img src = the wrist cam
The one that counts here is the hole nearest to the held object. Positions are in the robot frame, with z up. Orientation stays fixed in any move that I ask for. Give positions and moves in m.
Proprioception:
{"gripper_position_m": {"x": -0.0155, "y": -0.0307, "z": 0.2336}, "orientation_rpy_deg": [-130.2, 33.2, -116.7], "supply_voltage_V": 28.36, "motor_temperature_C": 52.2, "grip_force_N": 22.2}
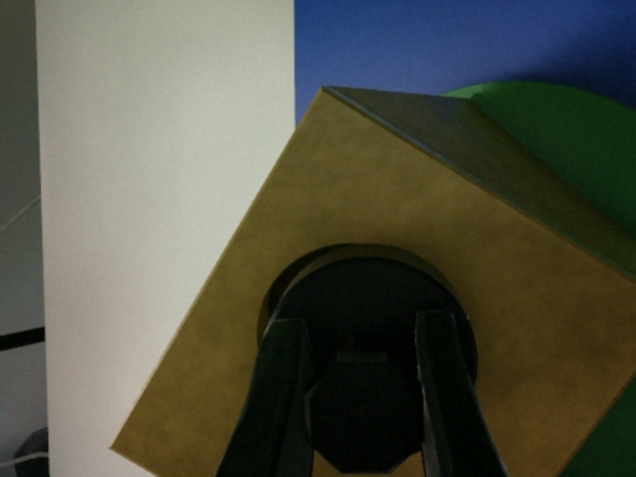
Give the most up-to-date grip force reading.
22.2 N

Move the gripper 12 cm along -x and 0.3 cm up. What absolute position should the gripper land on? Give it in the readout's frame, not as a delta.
{"x": -0.1355, "y": -0.0307, "z": 0.2366}
